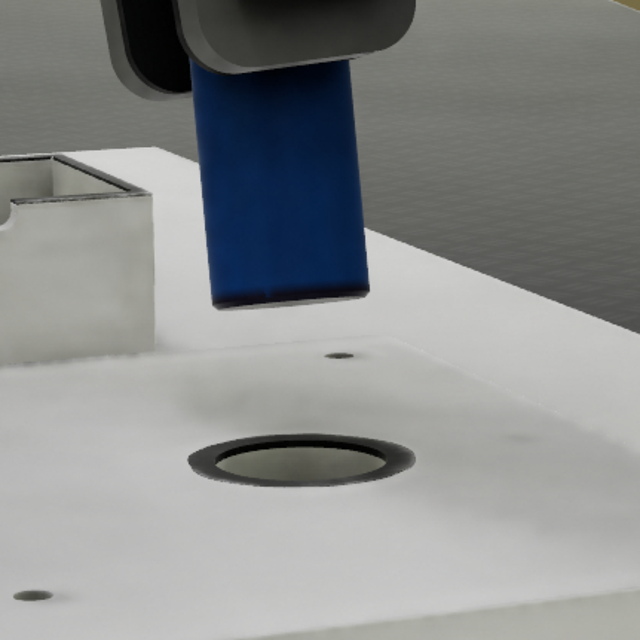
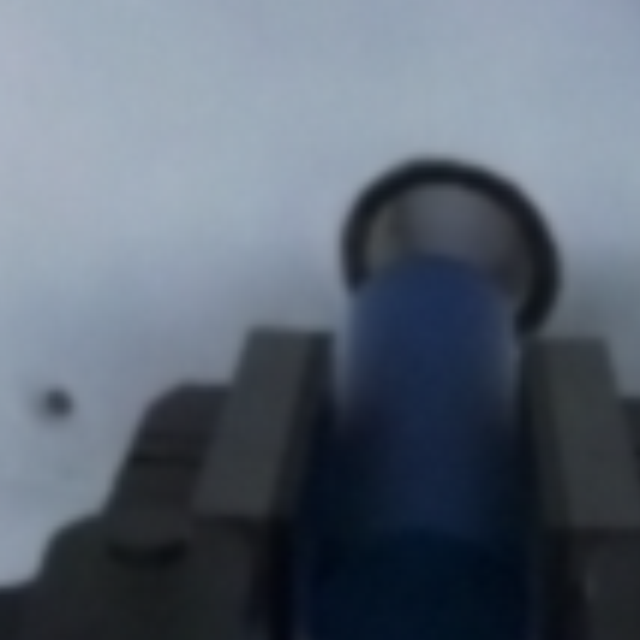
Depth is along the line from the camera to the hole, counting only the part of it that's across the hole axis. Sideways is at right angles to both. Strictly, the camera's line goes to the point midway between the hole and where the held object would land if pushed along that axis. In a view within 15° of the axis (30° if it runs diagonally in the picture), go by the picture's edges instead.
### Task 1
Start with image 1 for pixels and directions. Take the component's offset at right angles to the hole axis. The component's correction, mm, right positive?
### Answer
0.7 mm

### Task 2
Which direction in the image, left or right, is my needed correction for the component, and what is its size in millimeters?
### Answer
Right, 0.7 mm

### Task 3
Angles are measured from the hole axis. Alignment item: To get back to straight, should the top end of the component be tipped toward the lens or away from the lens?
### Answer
The top end should be tipped 12.8° toward the lens.

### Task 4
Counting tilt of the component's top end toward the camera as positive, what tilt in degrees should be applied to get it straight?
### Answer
12.8°

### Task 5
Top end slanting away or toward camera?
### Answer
away

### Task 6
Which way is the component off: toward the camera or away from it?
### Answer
Away from the camera, 1.9 mm.

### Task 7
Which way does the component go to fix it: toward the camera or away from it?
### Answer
Toward the camera, 1.9 mm.

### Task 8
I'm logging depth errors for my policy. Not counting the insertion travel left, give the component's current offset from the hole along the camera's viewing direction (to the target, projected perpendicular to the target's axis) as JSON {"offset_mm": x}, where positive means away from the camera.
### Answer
{"offset_mm": 1.9}

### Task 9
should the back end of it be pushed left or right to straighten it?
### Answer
right
